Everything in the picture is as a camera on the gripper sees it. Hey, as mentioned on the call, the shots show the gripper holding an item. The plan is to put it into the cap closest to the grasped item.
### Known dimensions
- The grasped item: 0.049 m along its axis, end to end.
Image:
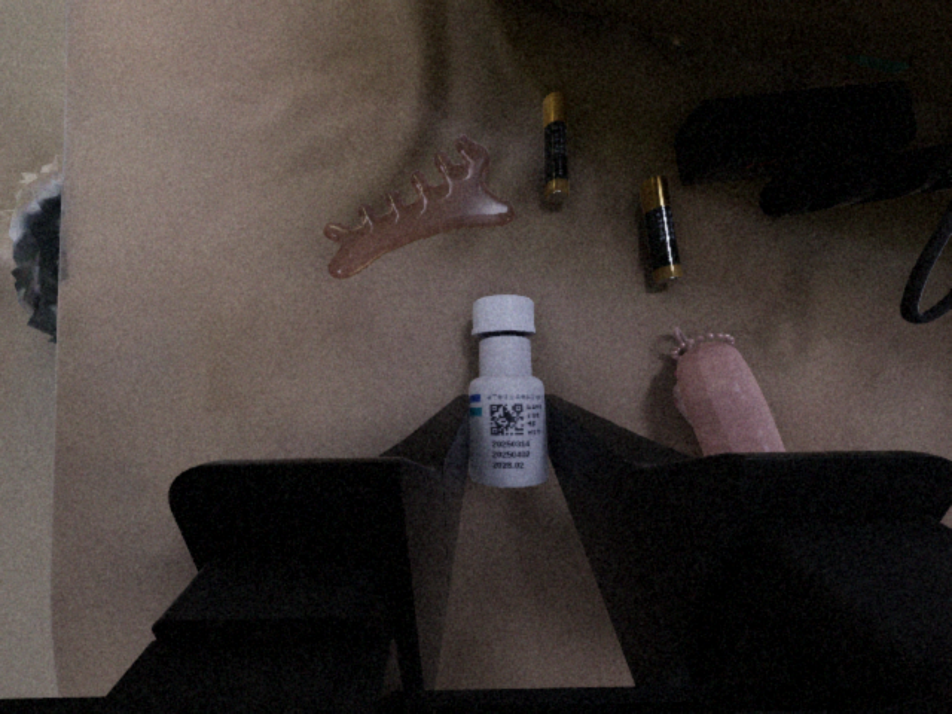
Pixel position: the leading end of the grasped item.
[504, 342]

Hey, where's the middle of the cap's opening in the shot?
[503, 334]

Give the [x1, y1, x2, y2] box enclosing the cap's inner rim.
[476, 331, 530, 338]

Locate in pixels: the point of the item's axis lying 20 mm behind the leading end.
[506, 396]

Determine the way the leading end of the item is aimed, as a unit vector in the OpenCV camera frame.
[-0.01, -0.98, 0.22]

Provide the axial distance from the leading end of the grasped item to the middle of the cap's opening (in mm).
3.6

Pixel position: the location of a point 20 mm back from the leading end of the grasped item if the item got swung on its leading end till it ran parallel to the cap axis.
[505, 396]

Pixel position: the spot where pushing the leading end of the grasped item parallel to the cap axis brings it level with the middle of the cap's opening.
[504, 333]

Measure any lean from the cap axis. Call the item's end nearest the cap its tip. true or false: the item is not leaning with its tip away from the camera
false

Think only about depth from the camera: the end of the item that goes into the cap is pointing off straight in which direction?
Away from the camera

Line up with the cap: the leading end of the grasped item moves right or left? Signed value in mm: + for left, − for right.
+0.4

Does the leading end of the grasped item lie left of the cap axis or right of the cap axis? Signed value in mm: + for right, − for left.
+0.4

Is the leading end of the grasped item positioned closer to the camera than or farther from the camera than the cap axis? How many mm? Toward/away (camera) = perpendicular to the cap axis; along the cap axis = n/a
Can't tell exactly from this view: probably between 19.0 mm closer and 0.0 mm. A closer look or another angle would help.
